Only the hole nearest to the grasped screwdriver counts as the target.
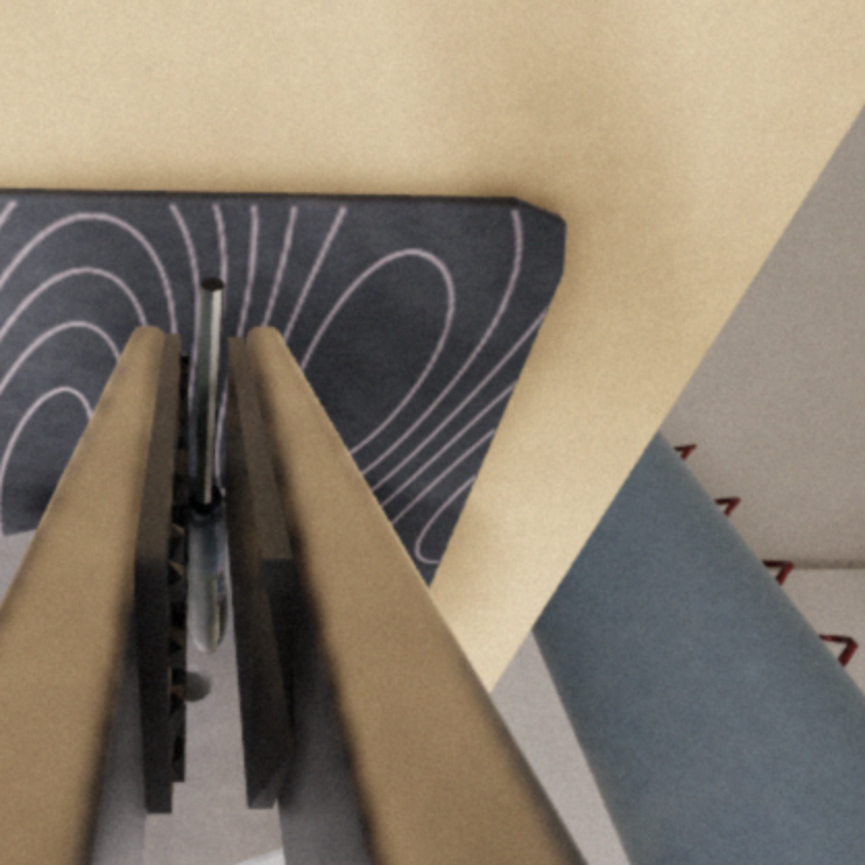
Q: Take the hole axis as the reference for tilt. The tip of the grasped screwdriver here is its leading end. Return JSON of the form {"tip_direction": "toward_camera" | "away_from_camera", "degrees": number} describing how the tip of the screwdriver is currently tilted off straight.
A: {"tip_direction": "away_from_camera", "degrees": 9}
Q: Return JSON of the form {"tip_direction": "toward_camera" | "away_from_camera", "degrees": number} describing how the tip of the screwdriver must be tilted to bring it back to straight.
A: {"tip_direction": "toward_camera", "degrees": 9}
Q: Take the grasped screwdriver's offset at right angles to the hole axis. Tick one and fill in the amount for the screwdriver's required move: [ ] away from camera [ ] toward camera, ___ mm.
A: Toward camera, 3 mm
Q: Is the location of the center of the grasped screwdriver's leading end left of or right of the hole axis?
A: right
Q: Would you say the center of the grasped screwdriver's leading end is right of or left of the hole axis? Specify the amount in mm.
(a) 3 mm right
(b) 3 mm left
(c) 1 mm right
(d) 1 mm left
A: a
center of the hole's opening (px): (191,682)
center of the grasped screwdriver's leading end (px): (208,640)
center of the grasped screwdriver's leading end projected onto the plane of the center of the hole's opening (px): (208,667)
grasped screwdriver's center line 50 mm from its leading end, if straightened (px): (206,432)
